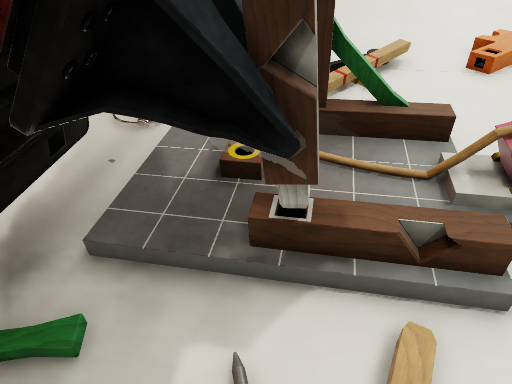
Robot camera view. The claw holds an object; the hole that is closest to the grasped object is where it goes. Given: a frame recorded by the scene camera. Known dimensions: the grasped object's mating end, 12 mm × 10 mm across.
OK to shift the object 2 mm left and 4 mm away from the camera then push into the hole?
No. Tilt the object's back end 4° right, pivoting on its leading end. Then make that move, and guide it straight in.

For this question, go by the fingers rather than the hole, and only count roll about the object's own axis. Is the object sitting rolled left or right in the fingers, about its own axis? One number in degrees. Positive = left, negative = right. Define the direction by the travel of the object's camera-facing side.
0

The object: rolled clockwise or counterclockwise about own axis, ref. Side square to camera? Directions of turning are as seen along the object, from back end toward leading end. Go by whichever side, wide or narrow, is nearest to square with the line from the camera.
clockwise

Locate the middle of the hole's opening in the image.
[291, 207]

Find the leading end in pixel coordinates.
[295, 202]

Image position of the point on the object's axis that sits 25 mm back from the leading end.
[291, 151]

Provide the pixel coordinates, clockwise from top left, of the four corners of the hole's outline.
[278, 198], [308, 201], [305, 217], [274, 214]

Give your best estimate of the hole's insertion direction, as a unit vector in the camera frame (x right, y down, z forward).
[0.04, 0.79, 0.62]

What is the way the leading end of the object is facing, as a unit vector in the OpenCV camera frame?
[0.12, 0.79, 0.61]

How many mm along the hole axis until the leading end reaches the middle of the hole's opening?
6 mm

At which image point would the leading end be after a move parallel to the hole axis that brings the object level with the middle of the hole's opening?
[295, 213]

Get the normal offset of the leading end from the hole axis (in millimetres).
4
